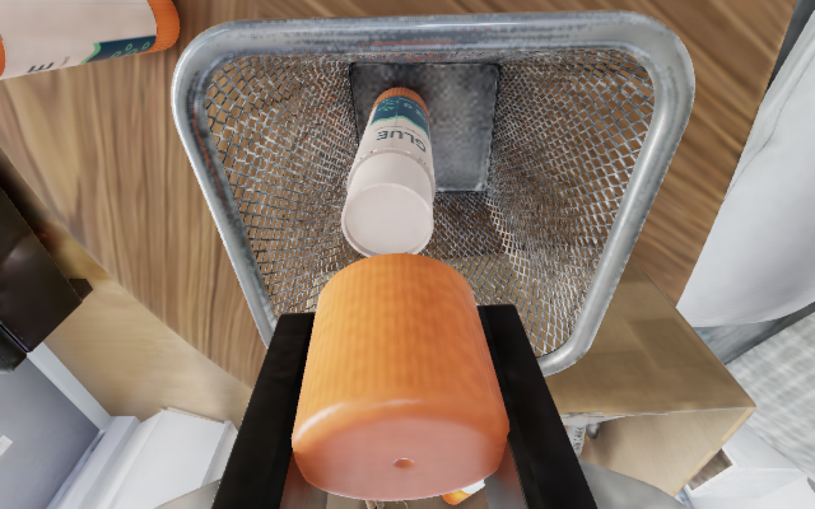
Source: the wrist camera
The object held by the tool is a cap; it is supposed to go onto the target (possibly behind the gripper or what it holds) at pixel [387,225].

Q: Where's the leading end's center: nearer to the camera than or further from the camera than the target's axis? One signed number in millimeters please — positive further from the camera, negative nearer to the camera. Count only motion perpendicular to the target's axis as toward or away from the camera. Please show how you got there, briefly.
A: Leading end at [396, 313], target at [387, 225]
Gap along the axis ≈ 32.8 mm
Pushed straight on, it lands at [401, 219]
Its miss has a component of 7.7 px nearer to the camera
Scale that way ≈ 3.33 px/mm
Offset = 7.7 / 3.33 = 2.3 mm
=> -2.3

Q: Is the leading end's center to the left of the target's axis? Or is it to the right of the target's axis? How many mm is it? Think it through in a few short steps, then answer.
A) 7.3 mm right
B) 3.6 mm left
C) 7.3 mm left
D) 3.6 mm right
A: Leading end at [396, 313], target at [387, 225]
Gap along the axis ≈ 32.8 mm
Pushed straight on, it lands at [401, 219]
Its miss has a component of 13.9 px to the right
Scale that way ≈ 3.9 px/mm
Offset = 13.9 / 3.9 = 3.6 mm
=> D

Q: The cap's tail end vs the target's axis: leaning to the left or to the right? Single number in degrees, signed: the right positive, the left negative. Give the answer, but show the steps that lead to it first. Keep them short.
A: Leading end at [396, 313]
20 mm back along its center line: [401, 427]
If it were straight, that would be at [391, 426]
The difference has a component of 10.8 px to the right
At about 7.61 px/mm, that's 10.8 / 7.61 = 1.4 mm
Its tail end leans asin(1.4 / 20) = 4° that way, so its leading end points to the left
=> 4

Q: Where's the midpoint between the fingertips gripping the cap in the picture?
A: [400, 345]

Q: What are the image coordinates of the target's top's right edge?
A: [433, 229]

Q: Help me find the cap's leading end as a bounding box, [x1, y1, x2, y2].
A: [317, 252, 474, 360]

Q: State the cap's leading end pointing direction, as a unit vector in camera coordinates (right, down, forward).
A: [-0.06, -0.61, 0.79]
